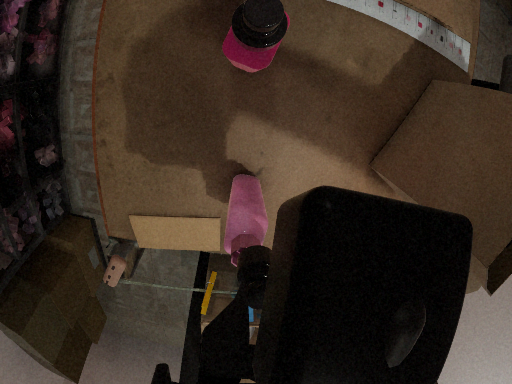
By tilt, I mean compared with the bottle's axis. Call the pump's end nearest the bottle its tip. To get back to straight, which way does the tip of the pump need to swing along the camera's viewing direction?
Toward the camera

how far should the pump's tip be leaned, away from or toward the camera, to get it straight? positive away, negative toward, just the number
-7°

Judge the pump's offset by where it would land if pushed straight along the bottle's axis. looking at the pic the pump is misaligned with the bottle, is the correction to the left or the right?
to the left

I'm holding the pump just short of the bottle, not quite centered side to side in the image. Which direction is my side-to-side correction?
Leftward.

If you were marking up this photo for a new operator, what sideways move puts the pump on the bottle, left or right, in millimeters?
Left, 9.5 mm
